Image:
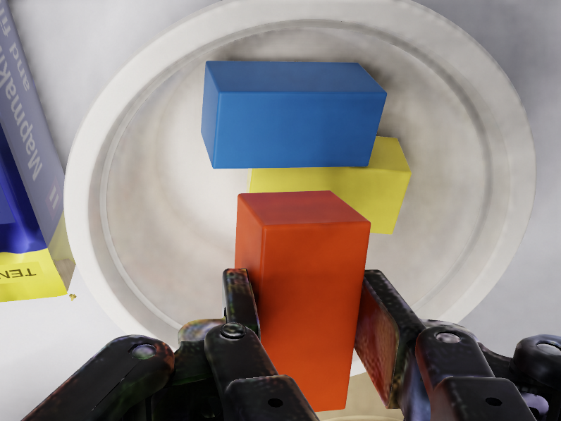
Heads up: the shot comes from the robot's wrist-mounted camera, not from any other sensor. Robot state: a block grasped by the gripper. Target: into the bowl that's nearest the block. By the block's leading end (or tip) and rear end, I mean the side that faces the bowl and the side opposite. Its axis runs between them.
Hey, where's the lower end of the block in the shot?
(277, 281)

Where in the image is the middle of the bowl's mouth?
(293, 230)

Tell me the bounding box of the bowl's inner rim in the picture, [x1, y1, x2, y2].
[90, 18, 509, 370]

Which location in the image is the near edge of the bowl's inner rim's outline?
(266, 21)

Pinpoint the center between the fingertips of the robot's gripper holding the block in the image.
(298, 302)

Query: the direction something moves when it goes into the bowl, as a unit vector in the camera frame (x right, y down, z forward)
[0.03, -0.61, 0.79]

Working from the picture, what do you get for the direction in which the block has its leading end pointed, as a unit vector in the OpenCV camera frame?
[-0.17, -0.40, 0.90]

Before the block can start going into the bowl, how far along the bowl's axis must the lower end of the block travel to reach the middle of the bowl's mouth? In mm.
24.1 mm

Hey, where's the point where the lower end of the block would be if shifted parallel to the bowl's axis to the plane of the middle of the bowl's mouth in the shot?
(272, 237)

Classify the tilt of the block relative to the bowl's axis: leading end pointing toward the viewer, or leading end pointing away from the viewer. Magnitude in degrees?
Away, 11 degrees

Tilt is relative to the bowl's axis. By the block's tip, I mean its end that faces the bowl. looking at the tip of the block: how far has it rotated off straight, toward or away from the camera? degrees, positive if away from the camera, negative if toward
+11°

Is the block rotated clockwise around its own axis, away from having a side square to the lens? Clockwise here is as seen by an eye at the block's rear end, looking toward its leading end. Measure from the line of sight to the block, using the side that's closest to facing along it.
Yes

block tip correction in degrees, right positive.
14

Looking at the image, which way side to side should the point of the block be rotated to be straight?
Right

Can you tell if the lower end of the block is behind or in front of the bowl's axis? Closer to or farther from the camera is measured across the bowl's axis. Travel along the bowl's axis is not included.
Behind

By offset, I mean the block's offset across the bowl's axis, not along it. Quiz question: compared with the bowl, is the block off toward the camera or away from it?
Away from it
